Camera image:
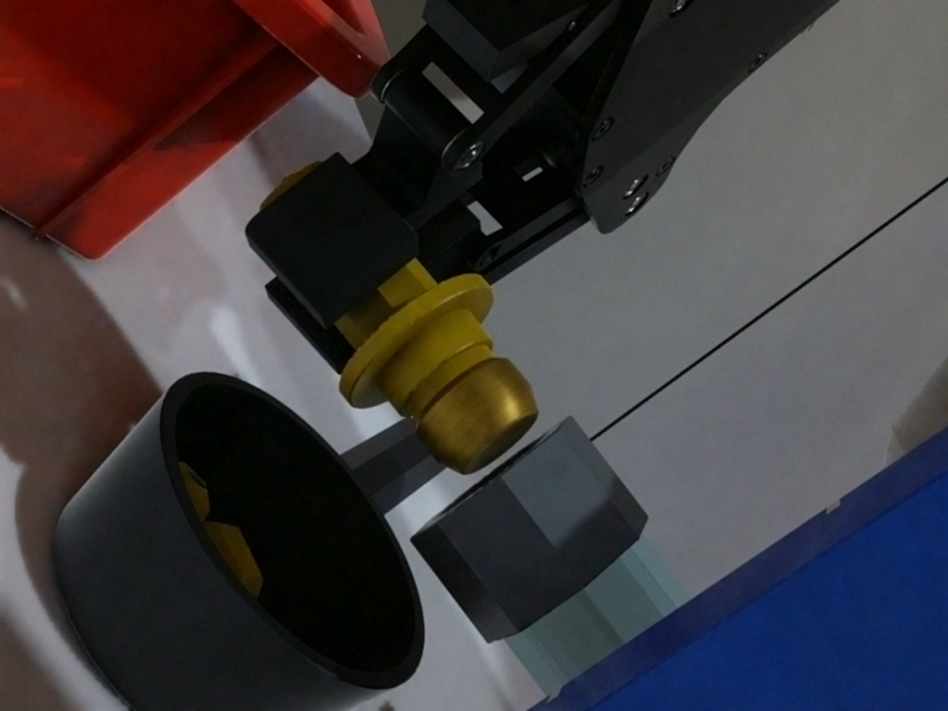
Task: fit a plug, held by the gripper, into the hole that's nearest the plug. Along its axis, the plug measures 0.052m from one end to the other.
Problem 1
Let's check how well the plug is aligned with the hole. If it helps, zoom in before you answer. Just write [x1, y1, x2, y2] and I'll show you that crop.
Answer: [270, 240, 710, 680]
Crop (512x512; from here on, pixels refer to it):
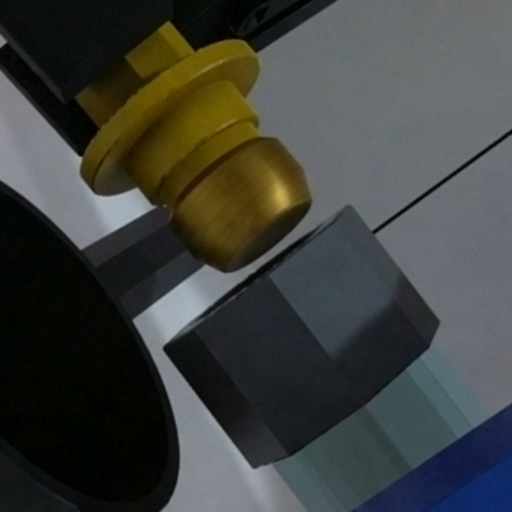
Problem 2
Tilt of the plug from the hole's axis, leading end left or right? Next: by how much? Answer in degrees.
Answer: 2 degrees right
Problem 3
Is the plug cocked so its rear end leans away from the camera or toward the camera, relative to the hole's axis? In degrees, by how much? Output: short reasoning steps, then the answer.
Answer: If it were straight, the plug would be seen about 88° from end-on
It's seen about 101° from end-on
Its rear end leans 101 - 88 = 13° away from the camera, so its leading end points toward the camera
Final answer: 13 degrees away
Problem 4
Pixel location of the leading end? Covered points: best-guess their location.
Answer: [268, 237]
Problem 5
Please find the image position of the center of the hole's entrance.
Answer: [256, 275]
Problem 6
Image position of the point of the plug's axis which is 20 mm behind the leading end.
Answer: [173, 122]
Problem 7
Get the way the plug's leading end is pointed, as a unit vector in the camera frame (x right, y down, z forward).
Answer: [0.62, 0.74, -0.26]
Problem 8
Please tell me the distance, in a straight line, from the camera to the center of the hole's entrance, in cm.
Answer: 21.7 cm
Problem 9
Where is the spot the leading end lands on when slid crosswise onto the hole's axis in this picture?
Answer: [242, 256]
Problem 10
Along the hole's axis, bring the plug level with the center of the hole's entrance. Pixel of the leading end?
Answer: [283, 256]
